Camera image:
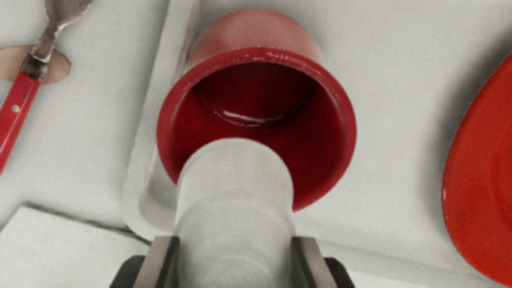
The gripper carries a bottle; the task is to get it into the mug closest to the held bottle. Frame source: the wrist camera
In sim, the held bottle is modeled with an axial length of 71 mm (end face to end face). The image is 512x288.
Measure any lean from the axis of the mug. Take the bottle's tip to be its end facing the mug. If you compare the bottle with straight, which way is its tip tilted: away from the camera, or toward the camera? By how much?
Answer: Away from the camera, 16.9 degrees
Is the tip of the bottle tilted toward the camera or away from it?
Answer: away
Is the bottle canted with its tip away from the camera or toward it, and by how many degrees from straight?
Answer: Tip away from the camera, 16.9°
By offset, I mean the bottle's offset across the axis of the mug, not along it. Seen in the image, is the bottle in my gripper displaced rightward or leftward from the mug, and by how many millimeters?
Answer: Leftward, 9.6 mm
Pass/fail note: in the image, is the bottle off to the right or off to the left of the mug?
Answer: Off to the left
